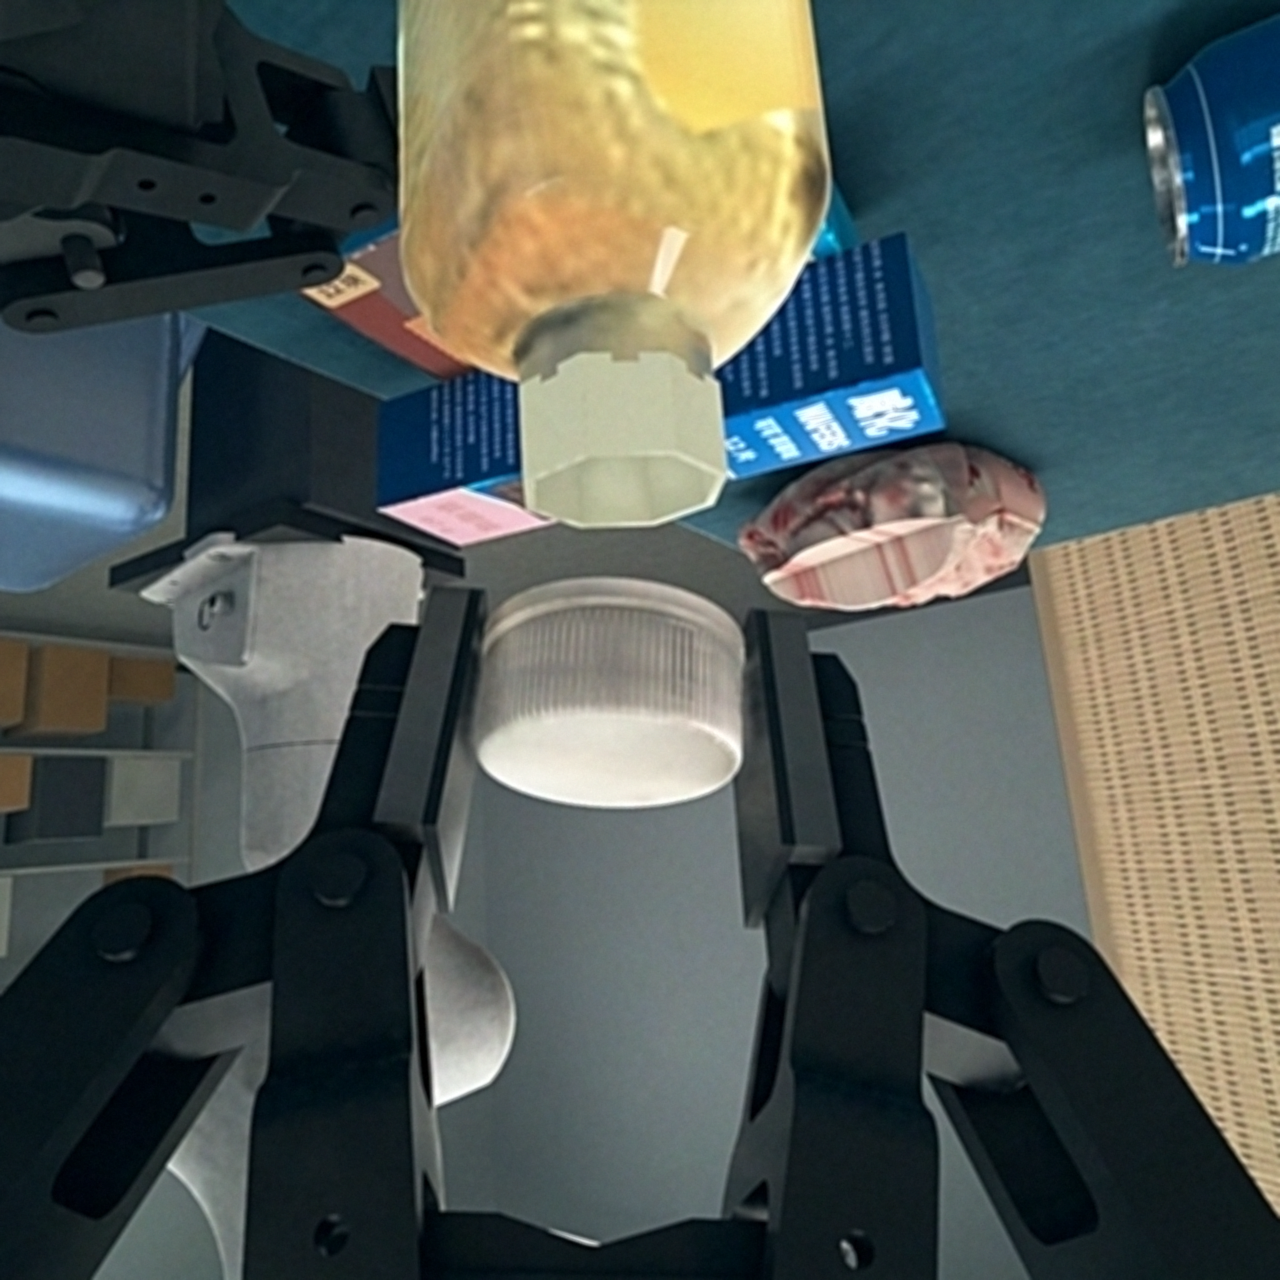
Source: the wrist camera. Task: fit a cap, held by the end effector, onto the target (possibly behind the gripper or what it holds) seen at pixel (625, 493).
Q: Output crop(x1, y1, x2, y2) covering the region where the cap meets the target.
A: crop(440, 400, 910, 870)
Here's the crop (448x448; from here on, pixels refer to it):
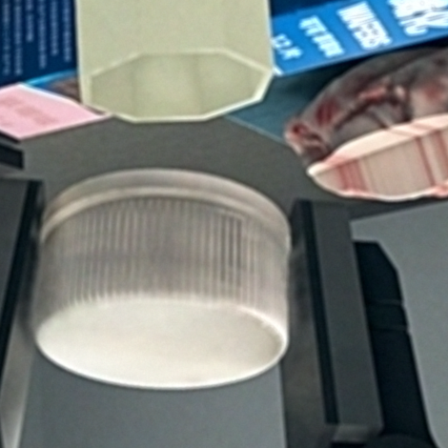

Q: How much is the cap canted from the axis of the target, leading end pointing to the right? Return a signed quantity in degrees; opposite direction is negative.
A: 5.3

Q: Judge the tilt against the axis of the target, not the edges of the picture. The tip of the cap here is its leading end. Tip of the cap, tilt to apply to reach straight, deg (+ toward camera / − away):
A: 17.0°
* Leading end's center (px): [165, 236]
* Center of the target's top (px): [176, 89]
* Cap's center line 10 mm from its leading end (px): [162, 297]
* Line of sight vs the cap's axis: 61.3°
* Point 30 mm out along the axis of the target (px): [190, 280]
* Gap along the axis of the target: 0.0231 m
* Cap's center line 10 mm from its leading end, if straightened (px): [169, 302]
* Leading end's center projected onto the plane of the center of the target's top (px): [155, 90]
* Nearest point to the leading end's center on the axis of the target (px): [186, 234]
